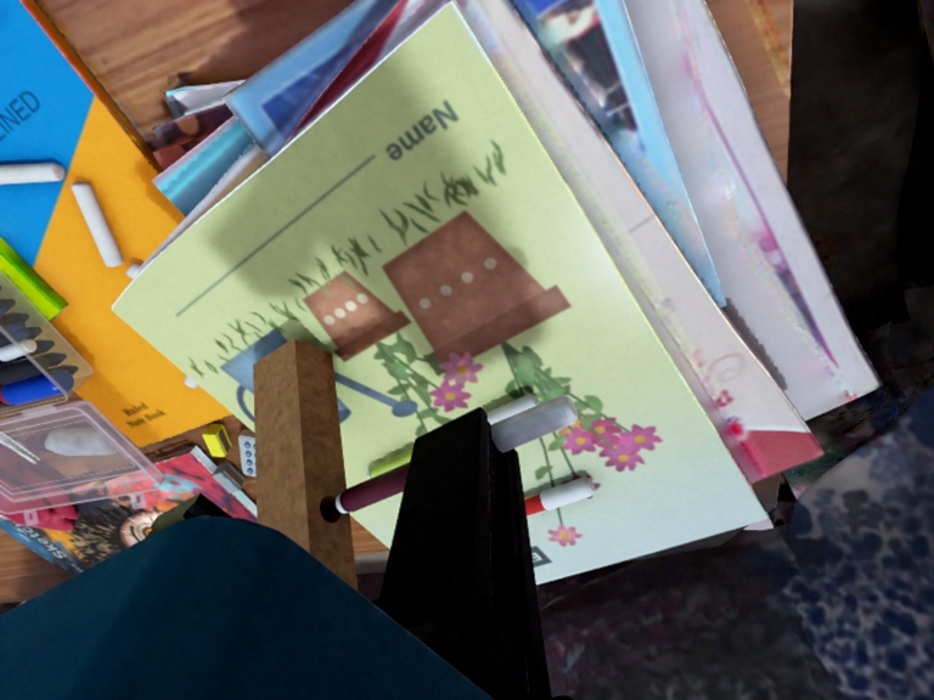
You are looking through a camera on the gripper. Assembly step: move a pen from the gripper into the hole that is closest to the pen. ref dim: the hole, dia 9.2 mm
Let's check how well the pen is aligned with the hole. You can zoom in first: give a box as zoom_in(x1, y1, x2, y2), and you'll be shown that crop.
zoom_in(270, 450, 400, 580)
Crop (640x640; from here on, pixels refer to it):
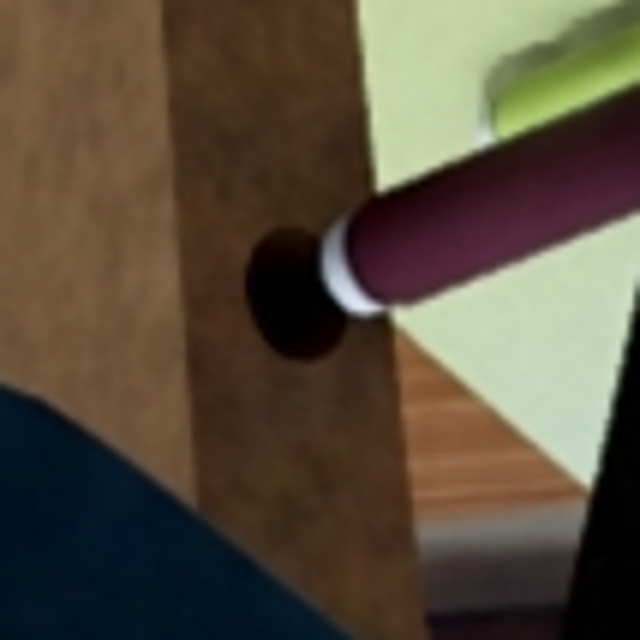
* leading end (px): [340, 272]
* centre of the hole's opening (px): [298, 293]
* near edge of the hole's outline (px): [250, 314]
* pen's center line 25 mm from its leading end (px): [631, 150]
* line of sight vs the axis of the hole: 45°
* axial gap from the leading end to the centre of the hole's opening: 2.5 mm
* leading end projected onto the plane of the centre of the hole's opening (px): [314, 283]
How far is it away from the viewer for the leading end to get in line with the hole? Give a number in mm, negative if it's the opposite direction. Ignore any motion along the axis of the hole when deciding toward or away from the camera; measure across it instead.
-1.7
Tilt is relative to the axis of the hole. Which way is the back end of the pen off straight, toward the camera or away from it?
Away from the camera, by 4°.
